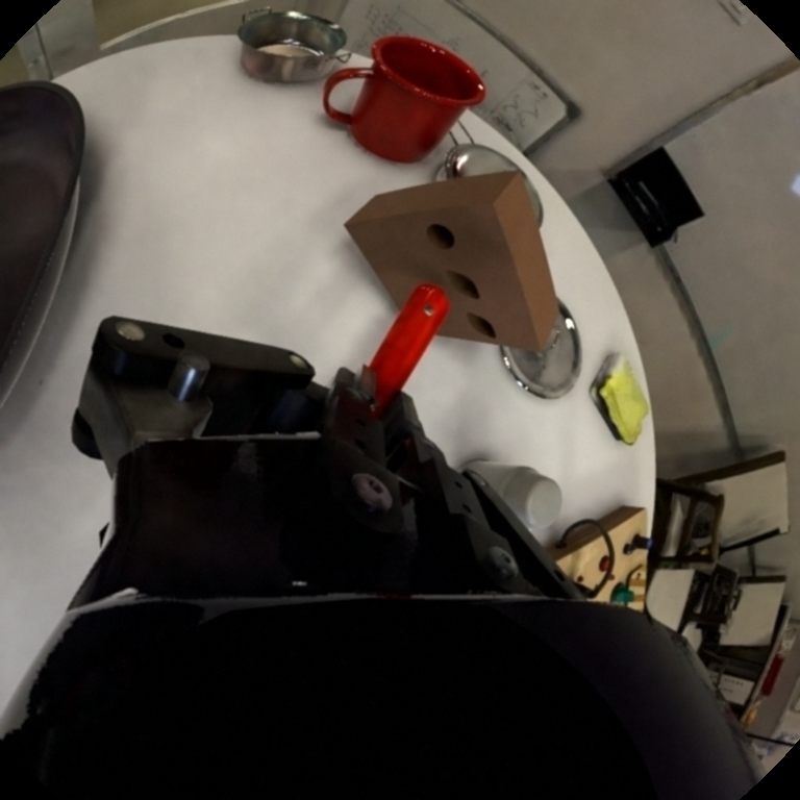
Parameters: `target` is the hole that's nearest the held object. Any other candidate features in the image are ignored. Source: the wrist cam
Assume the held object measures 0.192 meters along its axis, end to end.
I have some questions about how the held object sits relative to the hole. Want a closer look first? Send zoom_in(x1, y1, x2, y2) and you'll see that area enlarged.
zoom_in(360, 210, 540, 390)
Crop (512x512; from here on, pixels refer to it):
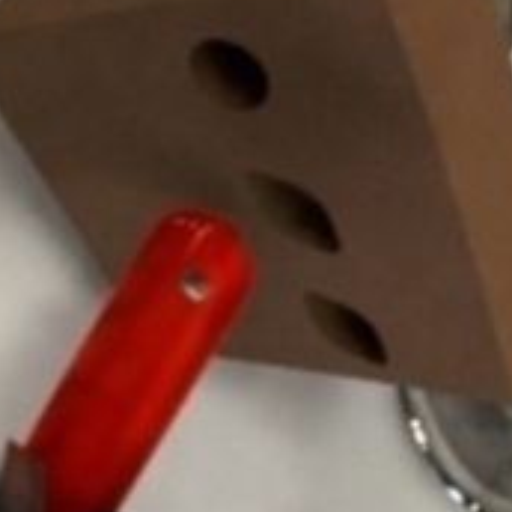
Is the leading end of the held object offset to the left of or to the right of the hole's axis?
Left
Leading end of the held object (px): (223, 225)
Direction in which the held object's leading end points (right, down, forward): [0.47, -0.83, 0.28]
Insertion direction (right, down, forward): [0.52, -0.80, 0.30]
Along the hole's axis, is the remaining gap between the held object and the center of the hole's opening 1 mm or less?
No
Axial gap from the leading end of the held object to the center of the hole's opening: 9.7 mm
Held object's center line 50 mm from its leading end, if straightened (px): (62, 449)
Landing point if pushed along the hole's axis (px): (249, 189)
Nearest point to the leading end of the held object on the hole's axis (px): (268, 249)
